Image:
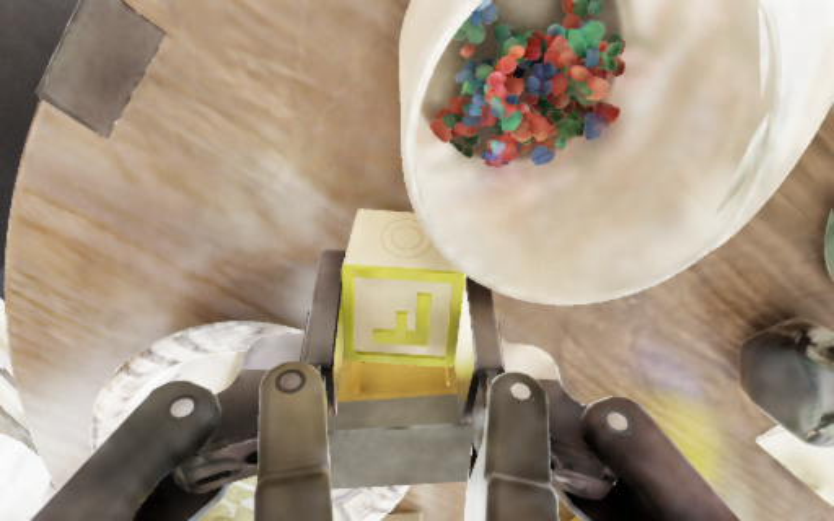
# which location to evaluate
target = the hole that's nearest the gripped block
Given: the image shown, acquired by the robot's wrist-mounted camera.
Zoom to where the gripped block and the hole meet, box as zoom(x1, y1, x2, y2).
zoom(220, 140, 600, 520)
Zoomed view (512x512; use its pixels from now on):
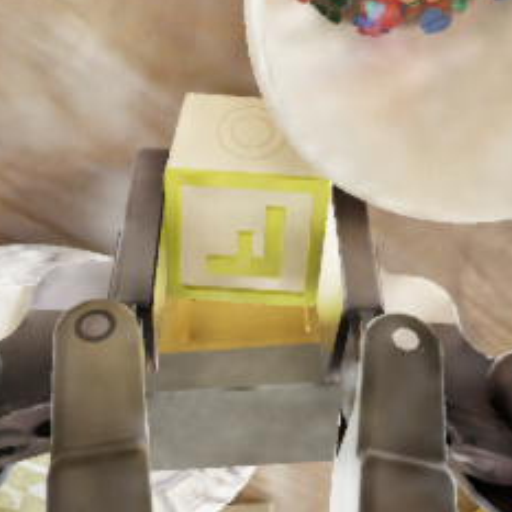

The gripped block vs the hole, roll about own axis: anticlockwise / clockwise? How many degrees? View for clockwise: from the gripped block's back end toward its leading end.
2° clockwise

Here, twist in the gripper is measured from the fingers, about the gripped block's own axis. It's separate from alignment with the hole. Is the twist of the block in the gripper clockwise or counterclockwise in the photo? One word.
clockwise

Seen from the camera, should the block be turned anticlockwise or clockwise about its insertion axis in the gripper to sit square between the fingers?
Anticlockwise

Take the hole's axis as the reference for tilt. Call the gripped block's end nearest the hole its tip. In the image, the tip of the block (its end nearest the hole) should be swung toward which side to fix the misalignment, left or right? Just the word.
right

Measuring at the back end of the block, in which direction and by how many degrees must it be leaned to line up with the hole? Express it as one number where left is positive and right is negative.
+8°

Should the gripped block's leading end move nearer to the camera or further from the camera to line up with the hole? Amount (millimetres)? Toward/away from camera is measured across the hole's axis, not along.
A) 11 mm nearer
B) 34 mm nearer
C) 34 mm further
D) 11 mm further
D
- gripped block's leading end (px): (245, 252)
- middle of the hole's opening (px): (241, 287)
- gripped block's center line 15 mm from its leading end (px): (249, 193)
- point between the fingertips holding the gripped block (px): (244, 189)
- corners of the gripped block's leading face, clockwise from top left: (185, 205), (311, 214), (316, 309), (166, 298)
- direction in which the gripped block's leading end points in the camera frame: [-0.07, 0.85, 0.52]
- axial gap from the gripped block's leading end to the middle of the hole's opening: 19 mm
